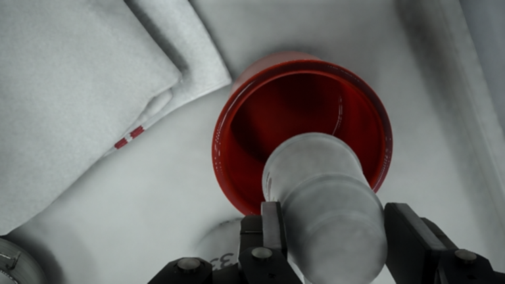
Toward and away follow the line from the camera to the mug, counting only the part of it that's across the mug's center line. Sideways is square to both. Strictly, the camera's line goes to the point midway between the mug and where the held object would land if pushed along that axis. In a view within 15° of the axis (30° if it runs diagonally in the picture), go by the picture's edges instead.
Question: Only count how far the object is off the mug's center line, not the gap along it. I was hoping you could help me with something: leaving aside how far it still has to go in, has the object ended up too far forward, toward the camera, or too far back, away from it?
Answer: back

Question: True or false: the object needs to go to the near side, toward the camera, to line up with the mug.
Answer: True

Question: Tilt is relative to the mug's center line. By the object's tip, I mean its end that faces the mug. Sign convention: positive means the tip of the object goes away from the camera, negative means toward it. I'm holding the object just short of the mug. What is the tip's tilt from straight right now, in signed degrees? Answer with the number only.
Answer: 4.3
